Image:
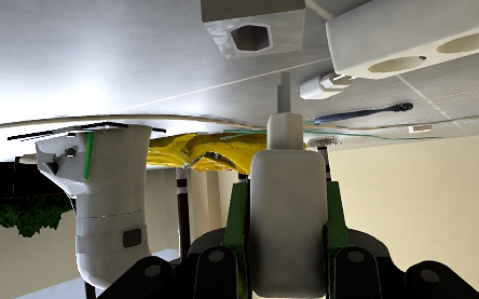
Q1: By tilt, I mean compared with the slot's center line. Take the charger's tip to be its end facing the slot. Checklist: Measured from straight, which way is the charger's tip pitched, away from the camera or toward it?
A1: The tip is pitched 4° away from the camera.
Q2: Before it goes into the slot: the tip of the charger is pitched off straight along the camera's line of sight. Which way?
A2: Away from the lens
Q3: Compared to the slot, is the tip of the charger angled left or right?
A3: Right.
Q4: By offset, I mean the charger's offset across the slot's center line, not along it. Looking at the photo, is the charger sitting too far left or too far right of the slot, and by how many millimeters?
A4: Too far right, 12.1 mm
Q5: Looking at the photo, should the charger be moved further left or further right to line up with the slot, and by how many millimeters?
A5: Further left, 12.1 mm
